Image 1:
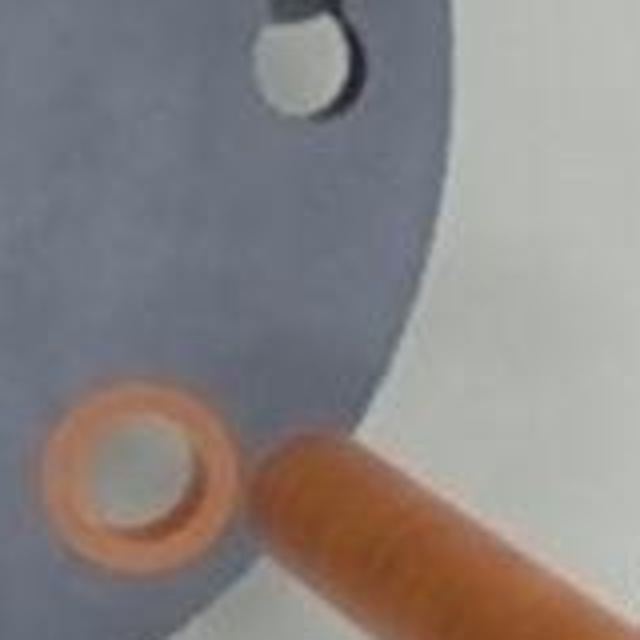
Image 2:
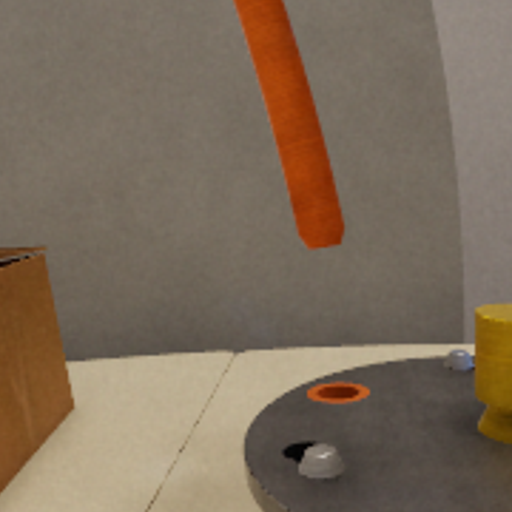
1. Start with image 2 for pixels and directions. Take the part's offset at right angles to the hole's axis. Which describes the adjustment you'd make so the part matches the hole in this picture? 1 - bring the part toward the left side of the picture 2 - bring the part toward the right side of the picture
2

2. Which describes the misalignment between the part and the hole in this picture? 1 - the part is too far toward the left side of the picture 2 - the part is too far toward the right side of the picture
1

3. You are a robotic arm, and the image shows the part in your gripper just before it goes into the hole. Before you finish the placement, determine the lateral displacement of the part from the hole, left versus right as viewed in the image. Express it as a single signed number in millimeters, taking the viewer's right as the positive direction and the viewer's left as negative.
-1 mm

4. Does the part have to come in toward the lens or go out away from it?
out

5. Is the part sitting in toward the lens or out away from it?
in

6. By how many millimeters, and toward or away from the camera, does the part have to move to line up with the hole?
9 mm away from the camera.

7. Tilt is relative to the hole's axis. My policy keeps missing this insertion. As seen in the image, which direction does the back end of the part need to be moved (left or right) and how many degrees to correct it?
Right, 6 degrees

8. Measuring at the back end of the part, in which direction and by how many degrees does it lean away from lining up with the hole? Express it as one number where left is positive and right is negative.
+6°

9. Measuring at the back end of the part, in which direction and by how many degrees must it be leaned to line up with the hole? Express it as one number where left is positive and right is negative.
-6°

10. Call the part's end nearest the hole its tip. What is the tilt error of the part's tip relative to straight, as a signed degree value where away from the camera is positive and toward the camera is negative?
-2°

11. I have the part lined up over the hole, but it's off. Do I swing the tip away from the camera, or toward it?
Away from the camera.
